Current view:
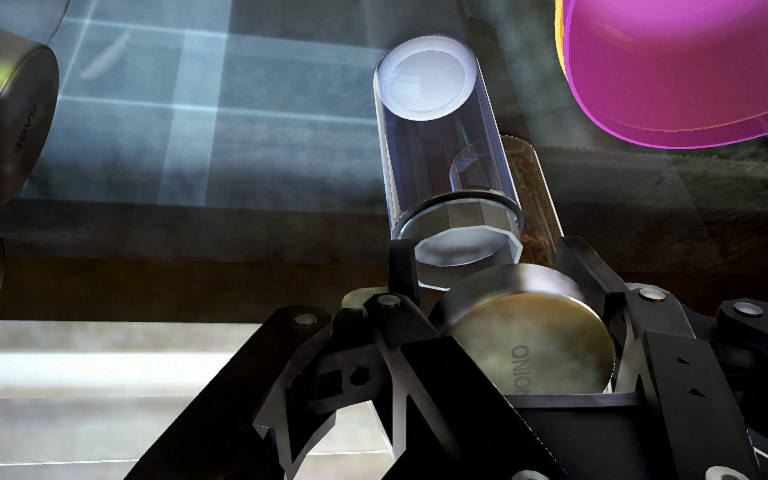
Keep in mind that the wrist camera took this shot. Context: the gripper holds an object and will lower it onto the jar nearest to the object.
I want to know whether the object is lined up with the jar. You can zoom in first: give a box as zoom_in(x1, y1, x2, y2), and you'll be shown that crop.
zoom_in(190, 20, 650, 480)
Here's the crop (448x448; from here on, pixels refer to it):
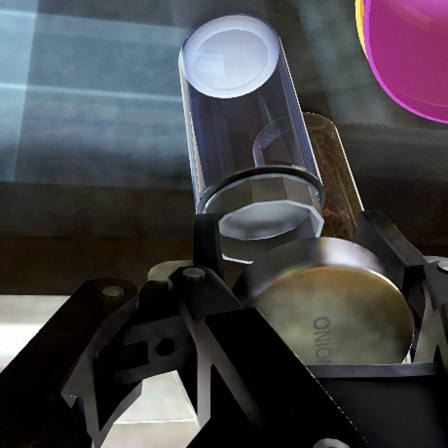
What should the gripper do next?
Swing the object's rear end 4 degrees to the left and 30 degrees further from the camera, pivoting on its leading end. Move the object 7.9 mm to the left and 16.6 mm further from the camera. Then slide it straight on.
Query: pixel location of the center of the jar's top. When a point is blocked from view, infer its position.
(265, 234)
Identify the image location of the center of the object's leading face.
(310, 311)
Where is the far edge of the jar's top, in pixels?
(272, 261)
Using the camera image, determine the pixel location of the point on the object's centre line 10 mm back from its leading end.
(320, 335)
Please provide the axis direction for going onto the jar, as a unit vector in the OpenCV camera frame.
[-0.09, -0.82, 0.57]
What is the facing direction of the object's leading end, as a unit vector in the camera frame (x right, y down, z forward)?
[-0.02, -0.43, 0.90]
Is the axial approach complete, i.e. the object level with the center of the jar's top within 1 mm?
no
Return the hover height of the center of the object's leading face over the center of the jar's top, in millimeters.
35.1 mm
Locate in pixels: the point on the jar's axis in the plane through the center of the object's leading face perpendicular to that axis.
(286, 338)
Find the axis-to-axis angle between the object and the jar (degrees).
30 degrees
